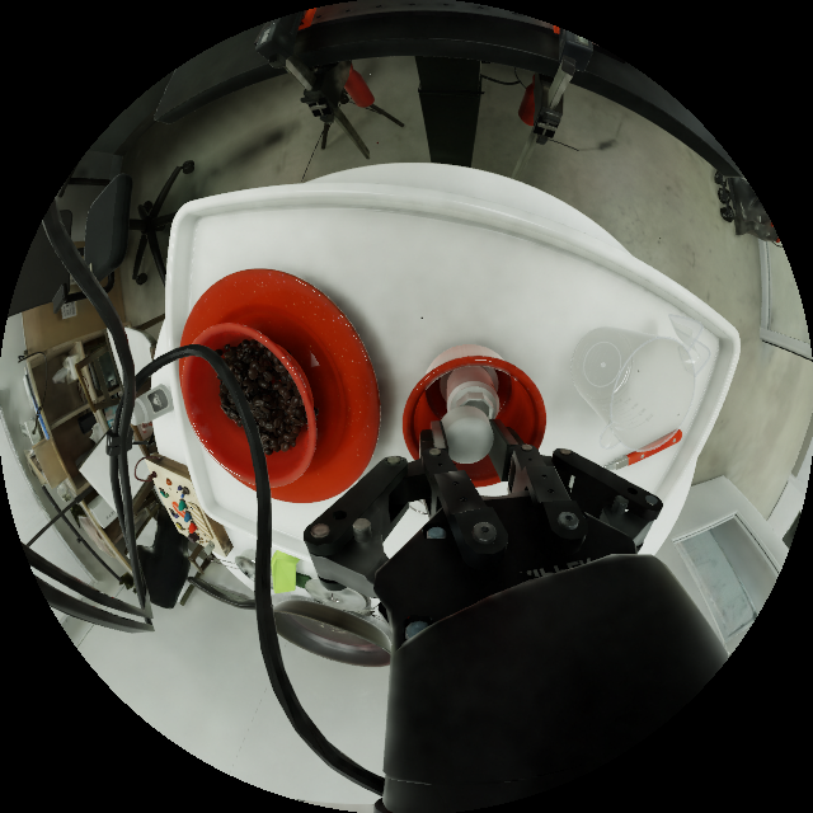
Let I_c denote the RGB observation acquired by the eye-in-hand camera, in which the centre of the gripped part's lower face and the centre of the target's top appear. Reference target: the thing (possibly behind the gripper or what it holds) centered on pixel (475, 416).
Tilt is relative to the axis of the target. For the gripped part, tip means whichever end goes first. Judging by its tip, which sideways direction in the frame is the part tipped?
Left
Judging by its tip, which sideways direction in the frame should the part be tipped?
Right
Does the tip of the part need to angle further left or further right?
Further right
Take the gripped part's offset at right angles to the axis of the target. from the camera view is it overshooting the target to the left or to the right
to the left
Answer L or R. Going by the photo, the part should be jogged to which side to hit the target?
R
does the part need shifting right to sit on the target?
yes
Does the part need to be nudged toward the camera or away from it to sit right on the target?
Toward it
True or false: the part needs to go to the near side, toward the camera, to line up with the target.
True
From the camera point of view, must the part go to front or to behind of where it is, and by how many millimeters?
To front, 1.7 mm
